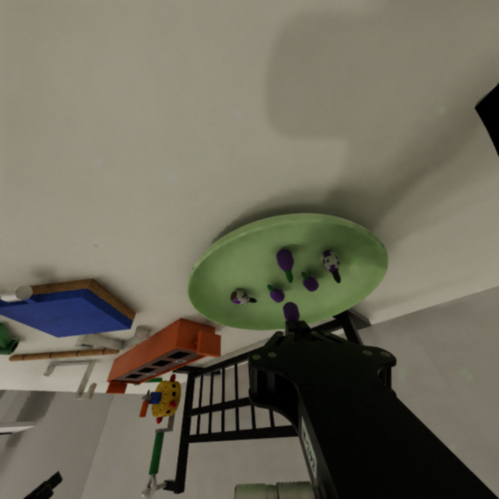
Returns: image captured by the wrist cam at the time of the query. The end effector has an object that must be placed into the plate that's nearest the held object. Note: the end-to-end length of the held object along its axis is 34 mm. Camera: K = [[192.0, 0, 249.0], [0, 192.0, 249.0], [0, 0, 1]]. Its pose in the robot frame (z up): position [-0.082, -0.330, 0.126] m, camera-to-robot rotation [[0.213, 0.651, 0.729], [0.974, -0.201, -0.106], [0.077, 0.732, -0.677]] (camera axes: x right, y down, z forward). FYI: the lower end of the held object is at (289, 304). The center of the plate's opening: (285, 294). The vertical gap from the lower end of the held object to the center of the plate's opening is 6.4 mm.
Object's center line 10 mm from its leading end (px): (291, 313)
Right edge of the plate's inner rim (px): (382, 275)
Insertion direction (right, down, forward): [-0.08, -0.73, 0.68]
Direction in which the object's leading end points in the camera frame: [-0.05, -0.65, 0.76]
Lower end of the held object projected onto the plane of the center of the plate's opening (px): (288, 299)
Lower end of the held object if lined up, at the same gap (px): (286, 300)
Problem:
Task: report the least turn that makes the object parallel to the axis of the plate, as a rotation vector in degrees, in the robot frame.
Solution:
[0, 7, 0]
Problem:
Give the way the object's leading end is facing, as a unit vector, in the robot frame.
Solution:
[0.11, 0.00, -0.99]
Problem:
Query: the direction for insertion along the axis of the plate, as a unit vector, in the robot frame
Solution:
[0.00, 0.00, -1.00]
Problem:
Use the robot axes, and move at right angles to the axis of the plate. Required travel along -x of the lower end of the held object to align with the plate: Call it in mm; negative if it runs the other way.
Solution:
10
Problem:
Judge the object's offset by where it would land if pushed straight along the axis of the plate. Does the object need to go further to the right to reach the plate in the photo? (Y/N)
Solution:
N
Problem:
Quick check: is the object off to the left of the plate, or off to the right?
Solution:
It's off to the right.
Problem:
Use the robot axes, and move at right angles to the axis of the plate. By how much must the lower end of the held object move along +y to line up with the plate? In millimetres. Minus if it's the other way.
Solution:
-2
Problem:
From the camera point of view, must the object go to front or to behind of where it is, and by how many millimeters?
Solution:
To front, 11 mm
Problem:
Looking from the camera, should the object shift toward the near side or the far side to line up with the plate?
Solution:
Near side
